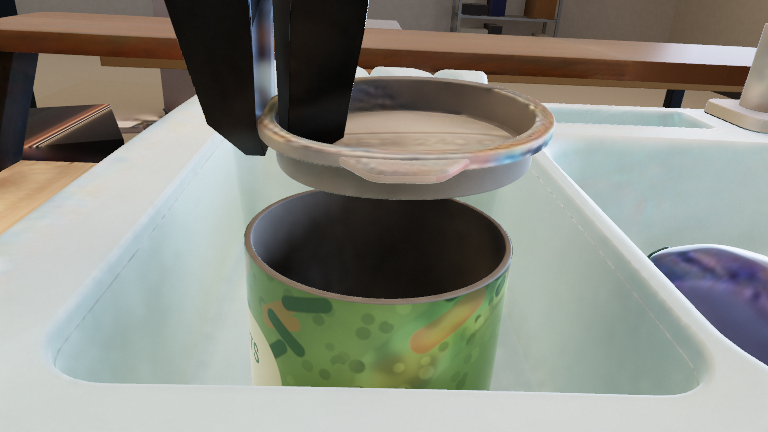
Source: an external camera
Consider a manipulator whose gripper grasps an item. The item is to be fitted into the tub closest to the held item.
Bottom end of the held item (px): [403, 150]
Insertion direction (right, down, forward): [-0.05, 0.91, 0.41]
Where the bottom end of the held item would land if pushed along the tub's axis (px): [398, 225]
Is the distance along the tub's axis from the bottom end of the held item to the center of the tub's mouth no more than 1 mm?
No
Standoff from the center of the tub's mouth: 19.0 mm
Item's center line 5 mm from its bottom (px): [404, 129]
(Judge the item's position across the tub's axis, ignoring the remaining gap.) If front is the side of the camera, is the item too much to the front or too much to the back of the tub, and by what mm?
Too much to the back, 3.3 mm.
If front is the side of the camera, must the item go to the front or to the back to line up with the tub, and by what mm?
To the front, 3.3 mm.
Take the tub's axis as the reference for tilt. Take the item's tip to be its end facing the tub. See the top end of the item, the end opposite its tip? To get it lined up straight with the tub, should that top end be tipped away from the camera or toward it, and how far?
Away from the camera, 3 degrees.
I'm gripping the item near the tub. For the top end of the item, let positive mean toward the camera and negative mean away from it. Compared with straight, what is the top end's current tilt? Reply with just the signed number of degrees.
3
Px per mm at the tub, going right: 4.2
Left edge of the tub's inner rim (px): [254, 223]
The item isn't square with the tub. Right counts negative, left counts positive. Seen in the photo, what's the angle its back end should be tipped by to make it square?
-2°
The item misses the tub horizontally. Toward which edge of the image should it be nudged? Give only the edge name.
left
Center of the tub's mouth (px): [379, 230]
